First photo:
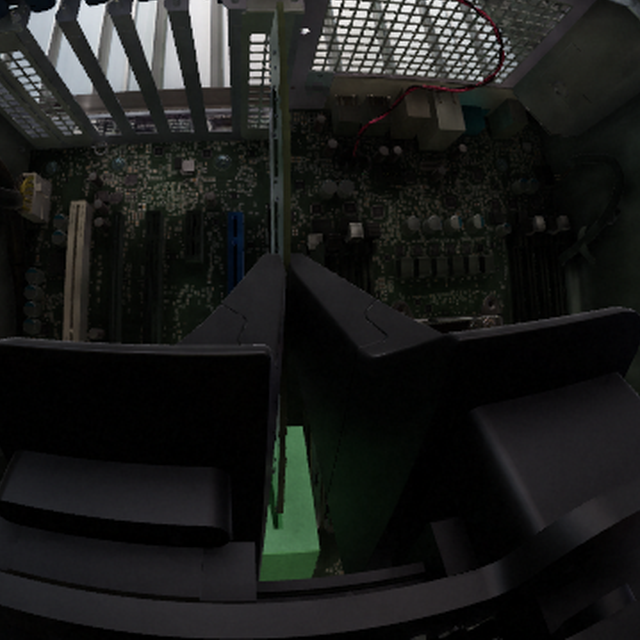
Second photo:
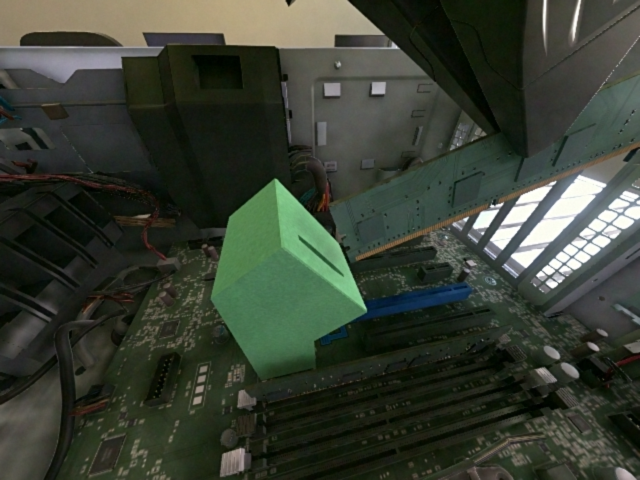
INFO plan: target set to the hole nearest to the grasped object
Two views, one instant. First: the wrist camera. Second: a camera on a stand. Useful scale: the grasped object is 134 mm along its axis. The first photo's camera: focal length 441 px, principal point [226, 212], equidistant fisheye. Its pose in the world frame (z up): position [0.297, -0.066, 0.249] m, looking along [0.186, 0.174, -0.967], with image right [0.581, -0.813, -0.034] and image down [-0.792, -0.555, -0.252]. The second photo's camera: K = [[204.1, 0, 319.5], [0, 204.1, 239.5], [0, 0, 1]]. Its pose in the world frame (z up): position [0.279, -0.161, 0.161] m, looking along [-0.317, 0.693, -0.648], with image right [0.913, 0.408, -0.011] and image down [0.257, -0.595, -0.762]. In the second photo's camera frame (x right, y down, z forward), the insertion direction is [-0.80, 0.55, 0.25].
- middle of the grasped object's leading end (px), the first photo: [276, 481]
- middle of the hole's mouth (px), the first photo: [274, 489]
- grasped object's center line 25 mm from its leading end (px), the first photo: [278, 416]
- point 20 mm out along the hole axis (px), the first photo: [278, 454]
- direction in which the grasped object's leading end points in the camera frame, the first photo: [0.02, 1.00, 0.08]
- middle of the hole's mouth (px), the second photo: [323, 258]
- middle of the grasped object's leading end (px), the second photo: [340, 238]
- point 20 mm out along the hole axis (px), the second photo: [367, 230]
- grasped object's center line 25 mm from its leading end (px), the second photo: [404, 211]
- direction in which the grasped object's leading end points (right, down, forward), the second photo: [-0.92, 0.38, 0.07]
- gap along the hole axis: 10.6 mm
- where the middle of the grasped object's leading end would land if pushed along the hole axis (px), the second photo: [318, 253]
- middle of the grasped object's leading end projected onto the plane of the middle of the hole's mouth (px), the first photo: [274, 498]
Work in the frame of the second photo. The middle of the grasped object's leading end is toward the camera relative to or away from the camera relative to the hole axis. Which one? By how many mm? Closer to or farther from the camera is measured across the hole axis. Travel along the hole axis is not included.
toward, 2.5 mm
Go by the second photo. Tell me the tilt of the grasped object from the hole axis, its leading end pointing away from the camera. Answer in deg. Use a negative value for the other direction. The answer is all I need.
-11
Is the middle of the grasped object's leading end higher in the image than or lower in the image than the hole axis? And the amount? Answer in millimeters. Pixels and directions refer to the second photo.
higher, 3.1 mm
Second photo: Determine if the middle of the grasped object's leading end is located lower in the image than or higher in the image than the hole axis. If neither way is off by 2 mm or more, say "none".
higher
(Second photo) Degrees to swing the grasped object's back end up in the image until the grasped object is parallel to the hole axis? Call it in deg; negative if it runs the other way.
+11
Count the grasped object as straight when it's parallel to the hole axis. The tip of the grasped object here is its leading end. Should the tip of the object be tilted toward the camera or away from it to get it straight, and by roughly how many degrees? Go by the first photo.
Away from the camera, 16°
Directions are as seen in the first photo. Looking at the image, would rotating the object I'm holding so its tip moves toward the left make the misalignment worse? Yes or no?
No
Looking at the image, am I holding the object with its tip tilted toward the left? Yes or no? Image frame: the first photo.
No
